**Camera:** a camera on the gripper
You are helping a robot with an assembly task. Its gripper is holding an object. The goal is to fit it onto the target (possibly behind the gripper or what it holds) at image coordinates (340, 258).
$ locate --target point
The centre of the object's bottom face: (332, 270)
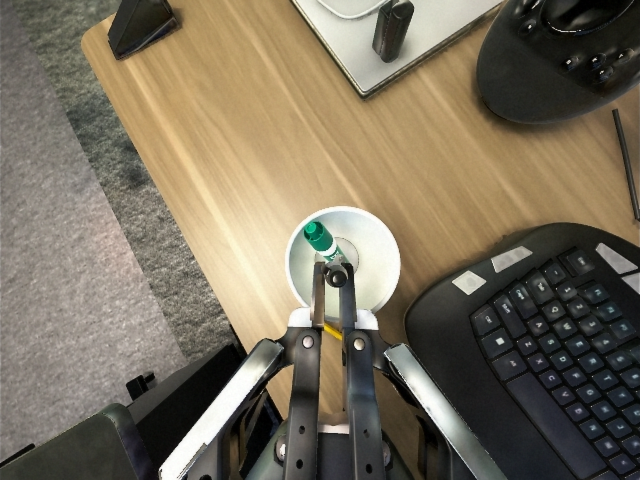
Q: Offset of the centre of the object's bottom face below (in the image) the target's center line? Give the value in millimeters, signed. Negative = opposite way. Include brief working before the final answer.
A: Leading end at (332, 270), target at (340, 258)
Gap along the axis ≈ 23.8 mm
Pushed straight on, it lands at (332, 267)
Its miss has a component of 9.9 px down in the image
Scale that way ≈ 1.28 px/mm
Offset = 9.9 / 1.28 = 7.7 mm
Answer: +7.7
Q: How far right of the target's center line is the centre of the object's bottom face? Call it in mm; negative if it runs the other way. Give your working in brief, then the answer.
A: Leading end at (332, 270), target at (340, 258)
Gap along the axis ≈ 23.8 mm
Pushed straight on, it lands at (332, 267)
Its miss has a component of 8.7 px left
Scale that way ≈ 1.28 px/mm
Offset = 8.7 / 1.28 = 6.8 mm
Answer: -6.8
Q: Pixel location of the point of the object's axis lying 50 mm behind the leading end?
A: (338, 279)
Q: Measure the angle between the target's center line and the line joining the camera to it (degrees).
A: 3°
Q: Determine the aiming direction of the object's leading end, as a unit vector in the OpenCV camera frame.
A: [0.02, 0.08, 1.00]
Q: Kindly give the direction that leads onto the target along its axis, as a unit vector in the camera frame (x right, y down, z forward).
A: [0.05, 0.07, 1.00]
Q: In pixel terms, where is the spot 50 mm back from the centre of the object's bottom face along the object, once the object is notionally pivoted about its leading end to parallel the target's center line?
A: (333, 280)
